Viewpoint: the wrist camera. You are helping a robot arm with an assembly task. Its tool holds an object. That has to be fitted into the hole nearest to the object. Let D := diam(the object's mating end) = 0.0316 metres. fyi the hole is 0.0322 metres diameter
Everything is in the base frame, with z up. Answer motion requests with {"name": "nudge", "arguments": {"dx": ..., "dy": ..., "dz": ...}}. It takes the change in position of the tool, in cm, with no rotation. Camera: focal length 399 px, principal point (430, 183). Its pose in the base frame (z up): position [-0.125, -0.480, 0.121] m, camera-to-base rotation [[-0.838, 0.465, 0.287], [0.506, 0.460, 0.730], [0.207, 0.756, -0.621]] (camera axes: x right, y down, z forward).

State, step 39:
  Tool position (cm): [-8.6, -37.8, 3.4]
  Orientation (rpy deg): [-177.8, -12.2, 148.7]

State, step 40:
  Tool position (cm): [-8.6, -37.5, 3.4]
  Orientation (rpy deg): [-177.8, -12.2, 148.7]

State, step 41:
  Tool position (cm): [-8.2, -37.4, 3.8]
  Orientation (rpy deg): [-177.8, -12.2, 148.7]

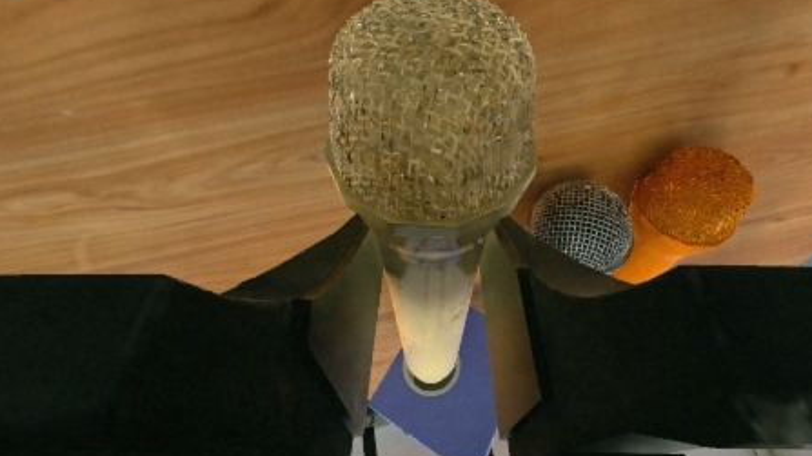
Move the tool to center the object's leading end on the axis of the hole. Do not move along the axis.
{"name": "nudge", "arguments": {"dx": 0.0, "dy": 0.0, "dz": 0.0}}

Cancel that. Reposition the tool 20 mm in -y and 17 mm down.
{"name": "nudge", "arguments": {"dx": 0.0, "dy": -2.0, "dz": -1.7}}
